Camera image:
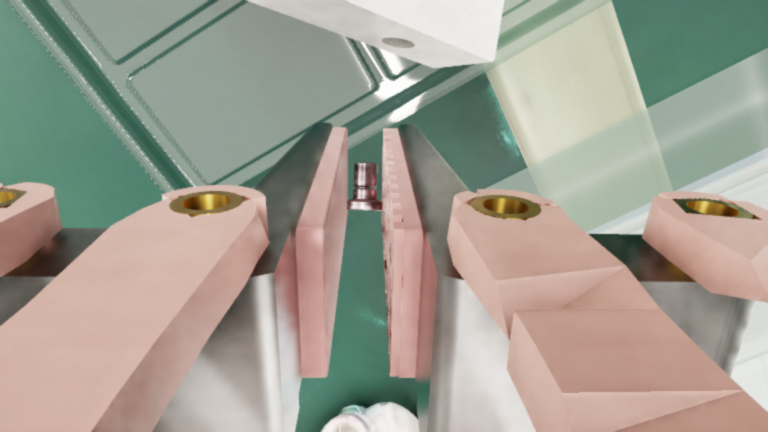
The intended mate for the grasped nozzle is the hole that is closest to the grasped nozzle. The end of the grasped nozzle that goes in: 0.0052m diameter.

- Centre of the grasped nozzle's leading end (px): (366, 163)
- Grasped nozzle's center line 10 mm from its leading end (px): (364, 209)
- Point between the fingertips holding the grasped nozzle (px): (364, 174)
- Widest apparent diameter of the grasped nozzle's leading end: 23 px
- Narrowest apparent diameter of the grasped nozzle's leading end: 2 px
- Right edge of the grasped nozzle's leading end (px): (377, 163)
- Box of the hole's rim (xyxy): [381, 37, 414, 48]
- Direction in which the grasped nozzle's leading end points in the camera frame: [0.03, -1.00, 0.00]
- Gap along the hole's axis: 25.8 mm
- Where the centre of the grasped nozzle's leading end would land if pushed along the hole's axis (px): (383, 44)
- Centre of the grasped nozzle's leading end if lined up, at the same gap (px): (379, 165)
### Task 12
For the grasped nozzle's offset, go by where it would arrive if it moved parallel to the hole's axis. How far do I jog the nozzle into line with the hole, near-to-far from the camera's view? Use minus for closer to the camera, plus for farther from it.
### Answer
-3.4 mm
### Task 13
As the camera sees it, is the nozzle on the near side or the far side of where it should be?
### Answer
the far side
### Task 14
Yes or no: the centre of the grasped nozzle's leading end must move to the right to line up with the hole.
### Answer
Yes
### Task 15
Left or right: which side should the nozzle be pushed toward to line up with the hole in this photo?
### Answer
right
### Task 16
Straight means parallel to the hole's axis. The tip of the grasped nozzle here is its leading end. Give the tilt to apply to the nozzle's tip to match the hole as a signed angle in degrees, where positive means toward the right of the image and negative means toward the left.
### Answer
+6.7°
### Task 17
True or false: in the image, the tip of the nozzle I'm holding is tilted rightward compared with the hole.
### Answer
False
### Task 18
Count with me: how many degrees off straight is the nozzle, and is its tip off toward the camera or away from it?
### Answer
4.4 degrees, away from the camera.
